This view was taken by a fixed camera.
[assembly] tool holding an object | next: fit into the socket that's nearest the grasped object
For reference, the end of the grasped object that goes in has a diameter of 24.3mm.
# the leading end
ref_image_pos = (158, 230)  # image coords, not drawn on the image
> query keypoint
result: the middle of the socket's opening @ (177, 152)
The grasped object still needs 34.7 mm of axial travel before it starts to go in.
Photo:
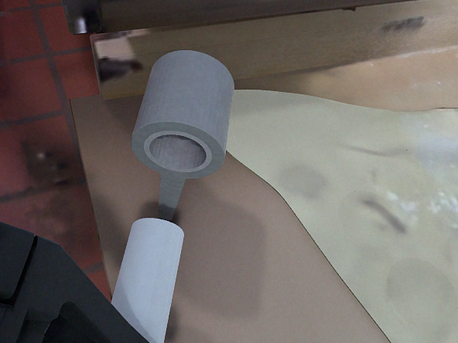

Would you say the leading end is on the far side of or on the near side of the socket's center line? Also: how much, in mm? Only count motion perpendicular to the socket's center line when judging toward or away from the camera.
15.2 mm to the far side
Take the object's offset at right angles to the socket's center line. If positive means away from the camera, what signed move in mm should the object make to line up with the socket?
-15.2 mm
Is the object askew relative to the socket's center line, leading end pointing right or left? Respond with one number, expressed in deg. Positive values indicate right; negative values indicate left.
1
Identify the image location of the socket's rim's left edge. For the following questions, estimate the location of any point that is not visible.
(149, 146)
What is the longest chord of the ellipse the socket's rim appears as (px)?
58
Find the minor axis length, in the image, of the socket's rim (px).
33
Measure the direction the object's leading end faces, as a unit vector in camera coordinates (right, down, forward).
[0.10, -0.83, 0.55]
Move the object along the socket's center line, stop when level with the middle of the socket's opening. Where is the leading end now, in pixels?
(171, 169)
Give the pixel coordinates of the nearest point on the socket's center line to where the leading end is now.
(164, 216)
